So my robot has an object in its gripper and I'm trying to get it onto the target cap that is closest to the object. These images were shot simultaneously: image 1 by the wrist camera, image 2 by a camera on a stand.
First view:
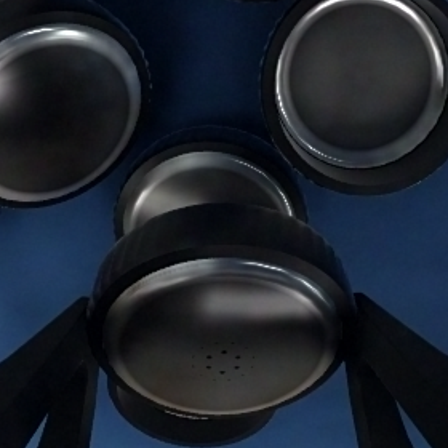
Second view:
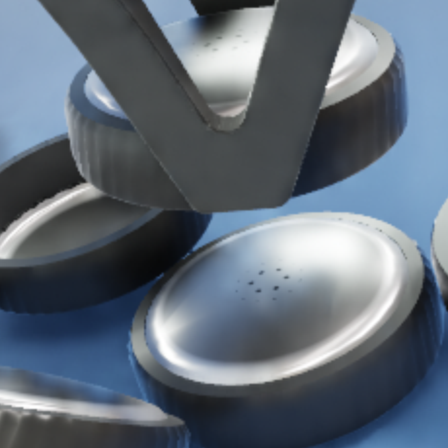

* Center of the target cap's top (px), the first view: [208, 240]
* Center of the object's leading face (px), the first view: [220, 307]
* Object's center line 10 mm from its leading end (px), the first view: [222, 339]
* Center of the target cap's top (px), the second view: [268, 280]
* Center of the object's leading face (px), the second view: [240, 133]
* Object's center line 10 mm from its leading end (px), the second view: [232, 78]
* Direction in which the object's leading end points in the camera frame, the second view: [0.15, 0.86, 0.48]
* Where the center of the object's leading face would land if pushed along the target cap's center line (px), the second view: [281, 263]
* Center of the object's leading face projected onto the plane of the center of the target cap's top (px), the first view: [225, 248]
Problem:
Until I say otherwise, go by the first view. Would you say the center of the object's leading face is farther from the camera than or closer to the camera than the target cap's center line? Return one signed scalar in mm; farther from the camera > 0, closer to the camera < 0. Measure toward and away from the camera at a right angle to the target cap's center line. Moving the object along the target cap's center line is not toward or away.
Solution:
1.9
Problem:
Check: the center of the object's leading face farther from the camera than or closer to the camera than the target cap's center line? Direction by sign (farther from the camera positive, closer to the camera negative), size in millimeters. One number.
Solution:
1.9
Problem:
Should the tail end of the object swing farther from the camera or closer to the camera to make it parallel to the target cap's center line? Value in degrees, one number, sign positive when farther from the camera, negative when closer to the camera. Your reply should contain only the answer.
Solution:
-7
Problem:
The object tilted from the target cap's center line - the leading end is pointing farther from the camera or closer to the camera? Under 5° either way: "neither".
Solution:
Closer
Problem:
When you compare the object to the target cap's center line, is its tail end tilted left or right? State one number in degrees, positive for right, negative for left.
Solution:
5
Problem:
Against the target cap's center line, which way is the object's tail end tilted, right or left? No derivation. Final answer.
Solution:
Right
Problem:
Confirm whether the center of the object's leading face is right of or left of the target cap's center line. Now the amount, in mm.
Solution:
4.8 mm right
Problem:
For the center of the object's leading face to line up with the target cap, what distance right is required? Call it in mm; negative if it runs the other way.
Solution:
-4.8
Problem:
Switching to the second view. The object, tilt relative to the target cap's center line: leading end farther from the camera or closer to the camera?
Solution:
Closer
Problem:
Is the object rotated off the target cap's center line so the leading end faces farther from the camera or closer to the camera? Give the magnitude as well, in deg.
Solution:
2° closer
